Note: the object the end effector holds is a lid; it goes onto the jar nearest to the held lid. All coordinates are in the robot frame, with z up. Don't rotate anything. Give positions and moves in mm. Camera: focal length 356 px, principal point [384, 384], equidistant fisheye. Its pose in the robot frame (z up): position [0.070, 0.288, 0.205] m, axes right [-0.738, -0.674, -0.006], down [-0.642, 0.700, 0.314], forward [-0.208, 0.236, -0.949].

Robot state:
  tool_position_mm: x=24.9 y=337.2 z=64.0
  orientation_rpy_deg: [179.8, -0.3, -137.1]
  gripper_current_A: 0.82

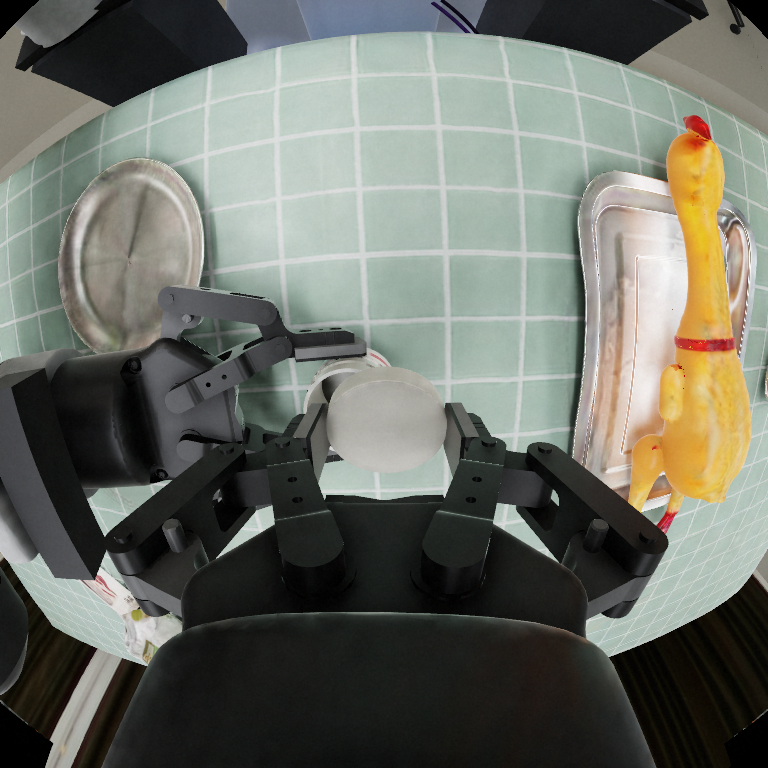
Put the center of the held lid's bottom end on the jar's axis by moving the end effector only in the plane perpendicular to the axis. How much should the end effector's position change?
x=11.2 y=14.5 z=0.0
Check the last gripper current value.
0.82 A
